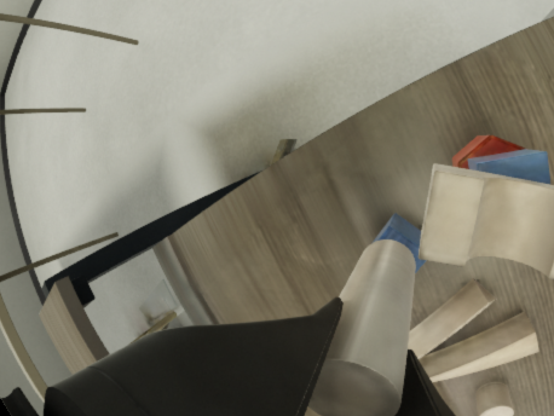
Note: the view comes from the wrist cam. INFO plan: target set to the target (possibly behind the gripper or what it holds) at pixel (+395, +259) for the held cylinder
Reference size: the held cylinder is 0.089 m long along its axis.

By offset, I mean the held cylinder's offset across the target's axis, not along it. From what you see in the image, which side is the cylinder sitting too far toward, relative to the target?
The left

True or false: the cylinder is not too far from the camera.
True

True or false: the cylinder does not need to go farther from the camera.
False

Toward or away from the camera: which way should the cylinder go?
Away from the camera
